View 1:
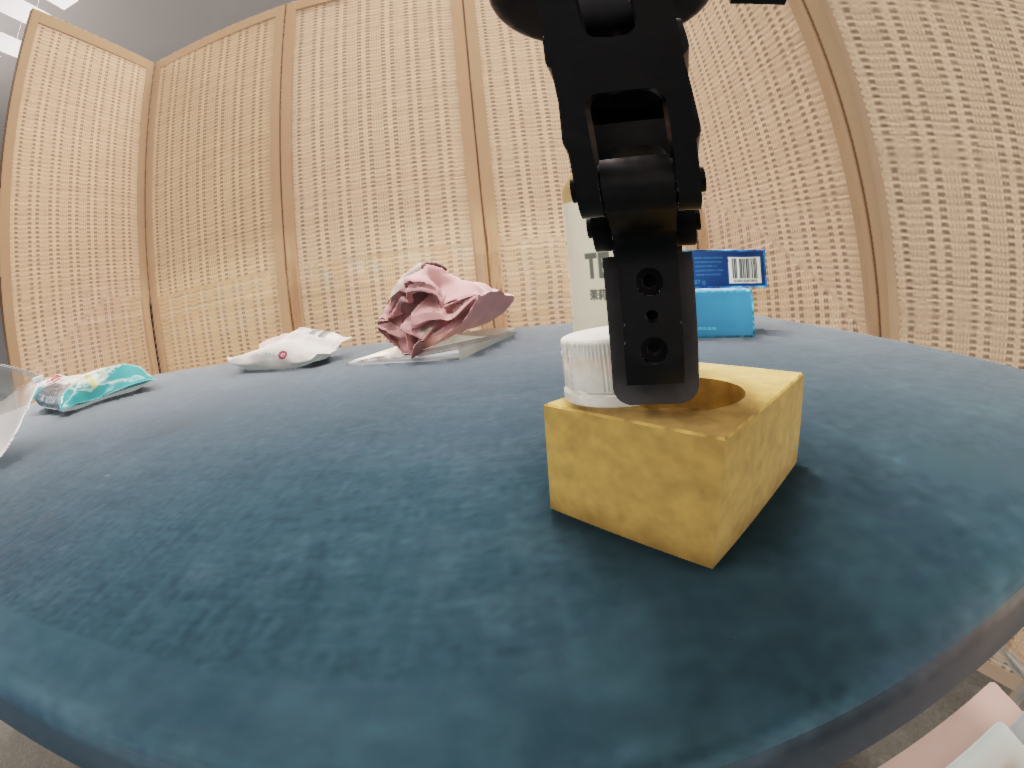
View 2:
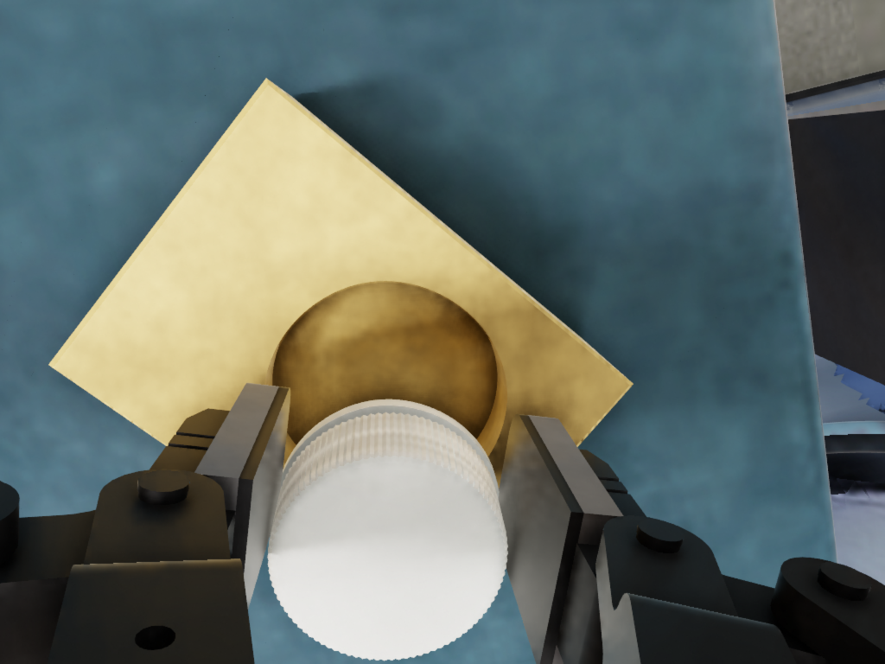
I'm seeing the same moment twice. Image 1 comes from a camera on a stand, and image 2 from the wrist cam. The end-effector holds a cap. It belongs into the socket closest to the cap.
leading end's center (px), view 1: (625, 389)
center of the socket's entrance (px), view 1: (680, 391)
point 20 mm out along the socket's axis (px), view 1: (679, 327)
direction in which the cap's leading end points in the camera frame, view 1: [0.15, 0.97, 0.20]
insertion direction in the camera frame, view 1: [0.09, 0.97, 0.22]
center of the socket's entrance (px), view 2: (386, 401)
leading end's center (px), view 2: (388, 501)
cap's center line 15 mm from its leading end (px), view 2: (389, 549)
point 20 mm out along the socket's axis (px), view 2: (387, 444)
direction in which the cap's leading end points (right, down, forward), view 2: [-0.08, -0.28, 0.96]
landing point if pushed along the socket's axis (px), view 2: (388, 497)
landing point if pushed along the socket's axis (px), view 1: (625, 394)
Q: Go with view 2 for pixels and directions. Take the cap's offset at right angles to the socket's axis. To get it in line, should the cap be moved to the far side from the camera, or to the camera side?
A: To the camera side, 18 mm.
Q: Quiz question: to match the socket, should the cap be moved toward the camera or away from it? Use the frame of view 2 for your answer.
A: Toward it
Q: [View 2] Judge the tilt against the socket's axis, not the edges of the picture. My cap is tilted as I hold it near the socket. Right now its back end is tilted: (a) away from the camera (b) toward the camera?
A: a
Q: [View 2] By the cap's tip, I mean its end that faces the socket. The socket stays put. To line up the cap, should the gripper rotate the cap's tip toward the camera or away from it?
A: Rotate the tip 4° away from the camera.
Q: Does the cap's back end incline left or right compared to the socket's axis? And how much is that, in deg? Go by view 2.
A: 0°
